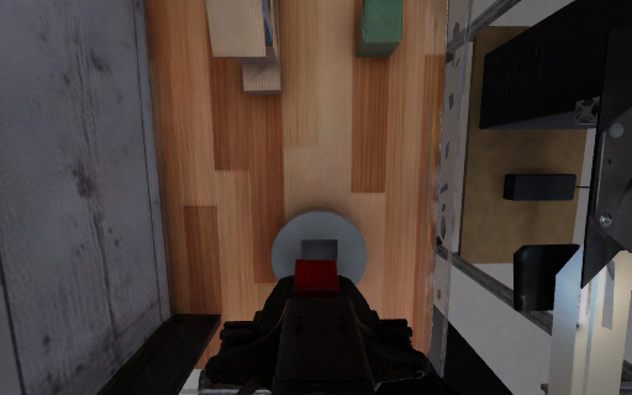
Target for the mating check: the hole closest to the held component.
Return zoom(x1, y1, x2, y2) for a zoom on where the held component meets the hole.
zoom(250, 210, 380, 340)
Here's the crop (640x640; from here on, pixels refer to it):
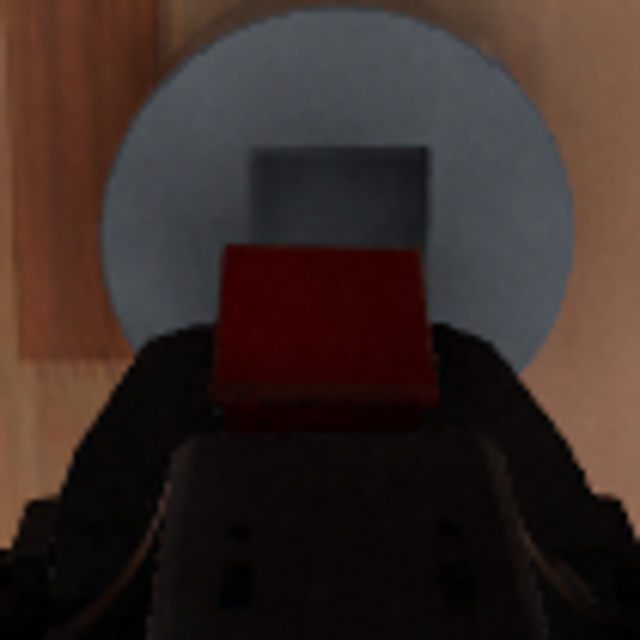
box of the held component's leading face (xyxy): [220, 237, 419, 398]

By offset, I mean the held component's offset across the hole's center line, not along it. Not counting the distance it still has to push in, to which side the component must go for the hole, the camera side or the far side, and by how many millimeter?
To the camera side, 1.6 mm.

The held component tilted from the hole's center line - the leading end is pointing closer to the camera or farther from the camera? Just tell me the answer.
closer
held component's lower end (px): [317, 320]
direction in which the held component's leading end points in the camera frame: [-0.01, -0.43, 0.90]
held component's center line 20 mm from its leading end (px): [318, 425]
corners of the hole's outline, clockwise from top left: [247, 147], [430, 146], [427, 330], [248, 331]

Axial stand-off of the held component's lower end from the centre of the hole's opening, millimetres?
Hard to tell at this size: roughly 22 to 46 mm. A closer look would help.
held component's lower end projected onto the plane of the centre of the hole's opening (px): [313, 250]

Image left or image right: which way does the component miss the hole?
Image left

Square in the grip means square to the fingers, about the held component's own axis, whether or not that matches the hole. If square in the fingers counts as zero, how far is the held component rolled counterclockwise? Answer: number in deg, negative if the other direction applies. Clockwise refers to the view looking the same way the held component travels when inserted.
-2
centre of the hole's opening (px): [338, 239]
